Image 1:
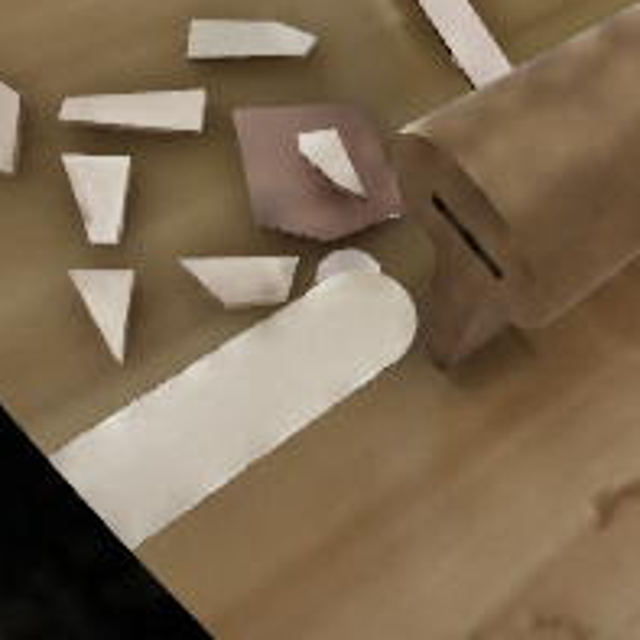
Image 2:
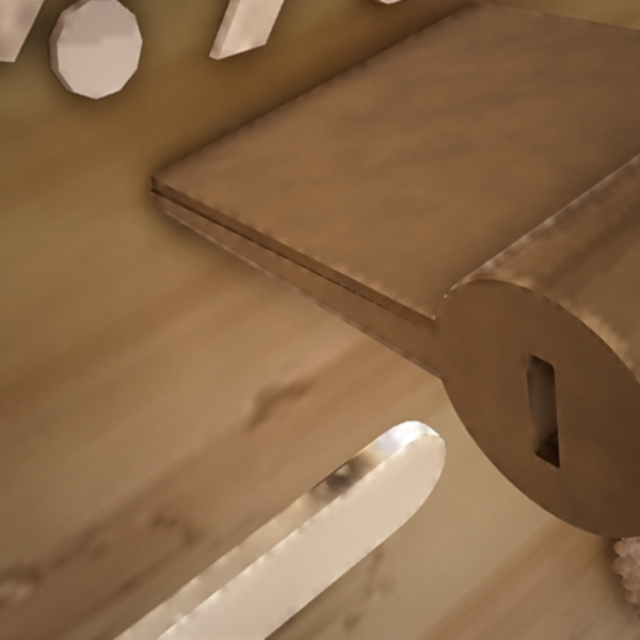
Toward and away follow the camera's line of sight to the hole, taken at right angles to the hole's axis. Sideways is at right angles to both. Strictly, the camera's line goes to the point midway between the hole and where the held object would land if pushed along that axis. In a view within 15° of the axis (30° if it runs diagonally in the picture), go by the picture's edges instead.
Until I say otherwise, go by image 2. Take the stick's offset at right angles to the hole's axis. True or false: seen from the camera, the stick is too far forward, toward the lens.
False
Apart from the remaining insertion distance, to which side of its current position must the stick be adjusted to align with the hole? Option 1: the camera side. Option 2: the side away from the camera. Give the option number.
1
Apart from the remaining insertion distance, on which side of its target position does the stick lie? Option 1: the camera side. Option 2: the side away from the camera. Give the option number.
2
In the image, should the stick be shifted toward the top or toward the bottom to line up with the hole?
Toward the bottom
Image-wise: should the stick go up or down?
Down
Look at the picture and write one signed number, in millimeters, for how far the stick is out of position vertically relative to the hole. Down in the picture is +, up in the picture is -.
-3.0 mm
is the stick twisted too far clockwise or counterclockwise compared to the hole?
clockwise
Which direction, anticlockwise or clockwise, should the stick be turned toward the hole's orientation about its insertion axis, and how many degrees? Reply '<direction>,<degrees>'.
anticlockwise,10
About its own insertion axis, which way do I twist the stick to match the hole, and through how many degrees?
Counterclockwise, through 10 degrees.
